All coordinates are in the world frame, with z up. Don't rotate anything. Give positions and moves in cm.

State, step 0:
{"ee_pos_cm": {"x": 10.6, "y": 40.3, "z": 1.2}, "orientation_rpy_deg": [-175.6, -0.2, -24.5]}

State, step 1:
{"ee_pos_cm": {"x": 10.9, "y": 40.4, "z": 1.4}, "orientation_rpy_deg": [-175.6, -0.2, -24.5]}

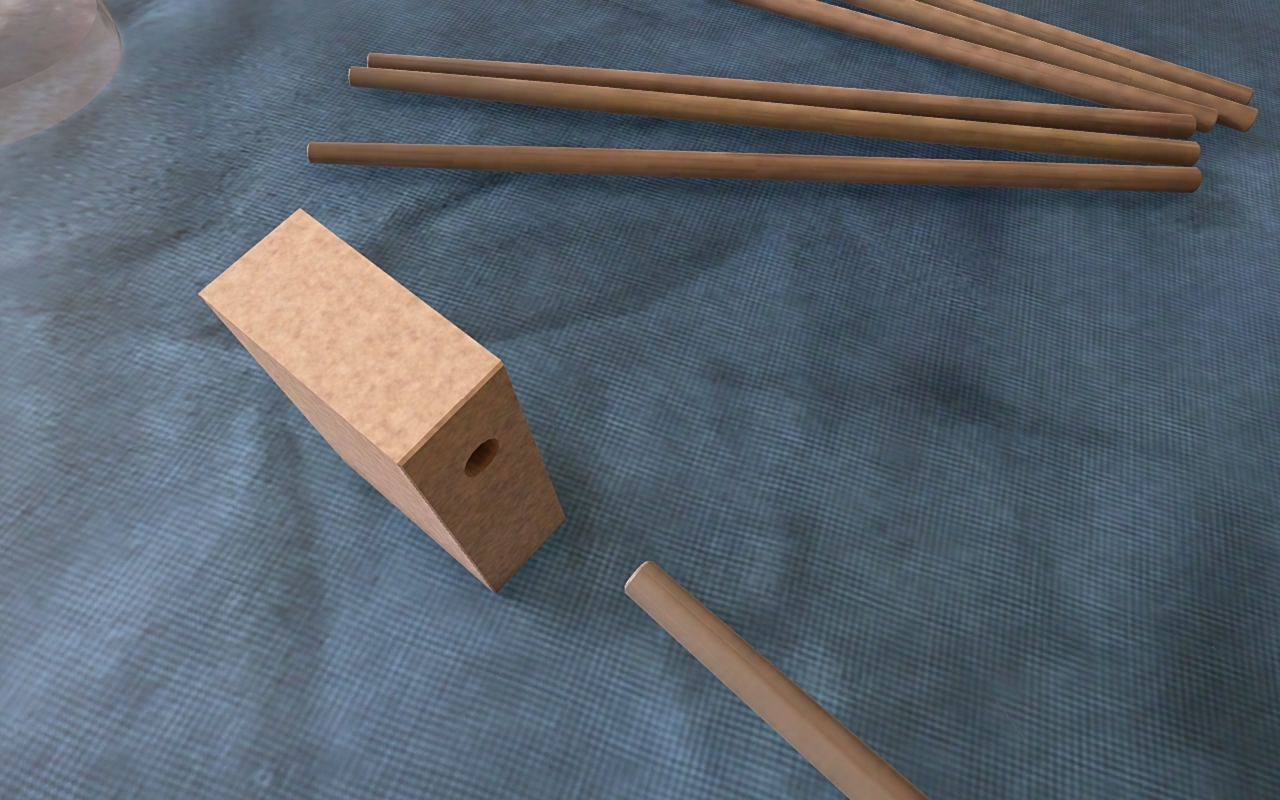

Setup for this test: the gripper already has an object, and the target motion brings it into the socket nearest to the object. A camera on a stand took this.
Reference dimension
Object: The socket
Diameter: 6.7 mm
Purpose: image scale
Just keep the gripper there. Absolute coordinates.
{"x": 10.9, "y": 40.4, "z": 1.4}
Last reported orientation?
[-175.6, -0.2, -24.5]
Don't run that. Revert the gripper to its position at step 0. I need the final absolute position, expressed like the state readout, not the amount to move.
{"x": 10.6, "y": 40.3, "z": 1.2}
